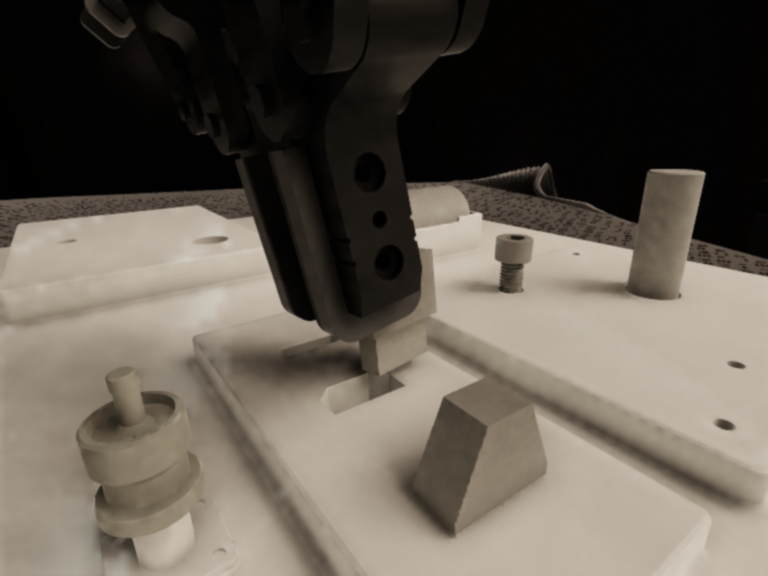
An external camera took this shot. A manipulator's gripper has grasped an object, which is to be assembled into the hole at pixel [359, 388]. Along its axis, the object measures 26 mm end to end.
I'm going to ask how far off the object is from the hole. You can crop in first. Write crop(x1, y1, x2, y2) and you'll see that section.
crop(240, 280, 470, 510)
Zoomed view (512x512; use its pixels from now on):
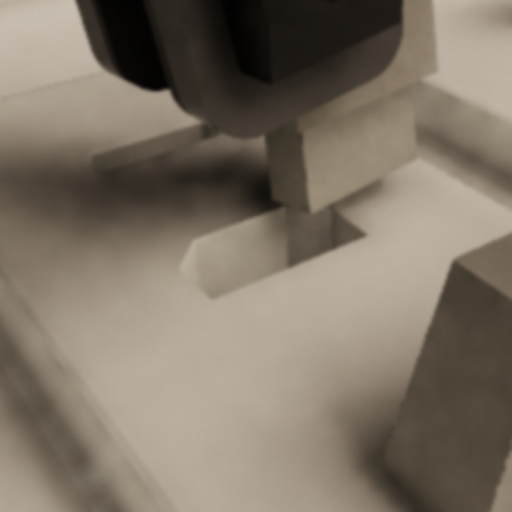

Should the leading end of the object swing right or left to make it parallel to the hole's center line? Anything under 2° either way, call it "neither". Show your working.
Leading end at [340, 176]
10 mm back along its center line: [331, 90]
If it were straight, that would be at [339, 93]
The difference has a component of 7.7 px left
At about 9.31 px/mm, that's 7.7 / 9.31 = 0.8 mm
Its back end leans asin(0.8 / 10) = 5° that way, so its leading end points right
So: left

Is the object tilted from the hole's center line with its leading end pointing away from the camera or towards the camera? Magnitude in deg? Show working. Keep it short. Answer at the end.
If it were straight, the object would be seen about 61° from end-on
It's seen about 66° from end-on
Its back end leans 66 - 61 = 5° away from the camera, so its leading end points towards the camera
So: 5° towards

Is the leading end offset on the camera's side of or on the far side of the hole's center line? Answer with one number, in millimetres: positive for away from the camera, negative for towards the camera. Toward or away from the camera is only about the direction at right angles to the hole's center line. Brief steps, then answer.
Leading end at [340, 176], hole at [266, 242]
Gap along the axis ≈ 3.1 mm
Pushed straight in, it lands at [340, 200]
Its miss has a component of 39.9 px away from the camera
Scale that way ≈ 4.93 px/mm
Offset = 39.9 / 4.93 = 8.1 mm
So: +8.1
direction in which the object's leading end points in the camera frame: [0.10, 0.96, 0.26]
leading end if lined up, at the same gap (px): [265, 216]
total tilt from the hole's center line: 7°
